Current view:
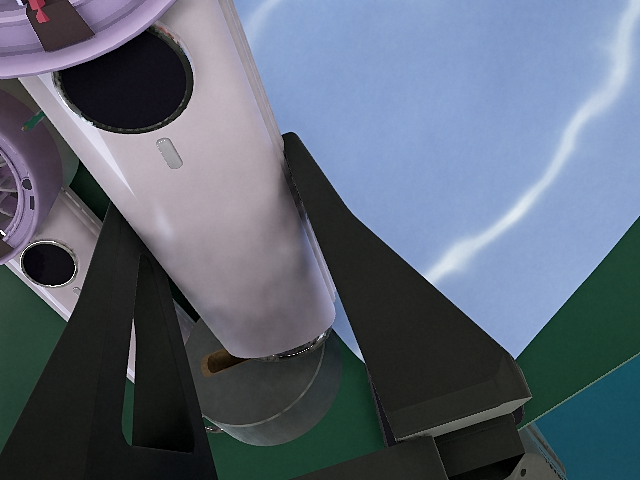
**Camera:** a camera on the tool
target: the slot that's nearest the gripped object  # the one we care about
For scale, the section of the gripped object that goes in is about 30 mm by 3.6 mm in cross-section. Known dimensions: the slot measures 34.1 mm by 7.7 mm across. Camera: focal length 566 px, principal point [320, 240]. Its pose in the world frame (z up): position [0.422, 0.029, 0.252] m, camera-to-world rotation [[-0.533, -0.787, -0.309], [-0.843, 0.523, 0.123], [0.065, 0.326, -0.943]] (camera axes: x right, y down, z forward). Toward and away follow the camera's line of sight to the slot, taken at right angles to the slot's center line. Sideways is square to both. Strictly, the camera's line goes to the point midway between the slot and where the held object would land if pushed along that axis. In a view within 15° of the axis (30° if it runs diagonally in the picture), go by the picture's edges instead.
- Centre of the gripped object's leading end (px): [297, 355]
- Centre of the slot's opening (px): [250, 348]
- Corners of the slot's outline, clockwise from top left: [206, 356], [291, 322], [296, 340], [209, 375]
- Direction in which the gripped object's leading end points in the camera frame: [0.21, 0.59, 0.78]
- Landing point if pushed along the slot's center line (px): [299, 358]
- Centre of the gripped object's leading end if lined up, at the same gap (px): [247, 345]
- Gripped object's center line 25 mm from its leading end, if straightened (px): [271, 322]

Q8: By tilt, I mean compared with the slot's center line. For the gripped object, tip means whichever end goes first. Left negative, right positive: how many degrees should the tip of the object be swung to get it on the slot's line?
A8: 5°

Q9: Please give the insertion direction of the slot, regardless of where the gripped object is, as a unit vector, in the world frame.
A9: [-0.83, 0.14, -0.54]

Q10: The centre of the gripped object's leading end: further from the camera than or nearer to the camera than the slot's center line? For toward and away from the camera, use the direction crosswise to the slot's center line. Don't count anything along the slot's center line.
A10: Nearer

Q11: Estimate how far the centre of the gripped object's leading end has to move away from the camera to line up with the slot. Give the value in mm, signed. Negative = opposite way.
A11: +16.7

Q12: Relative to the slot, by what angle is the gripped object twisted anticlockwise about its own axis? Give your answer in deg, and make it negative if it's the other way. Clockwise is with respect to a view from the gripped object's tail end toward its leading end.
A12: -1

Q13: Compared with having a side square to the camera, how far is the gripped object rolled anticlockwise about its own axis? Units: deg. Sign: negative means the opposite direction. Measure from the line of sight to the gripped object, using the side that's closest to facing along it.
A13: -14

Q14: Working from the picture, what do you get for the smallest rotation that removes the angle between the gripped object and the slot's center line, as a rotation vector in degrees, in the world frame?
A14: [-3, 0, 4]
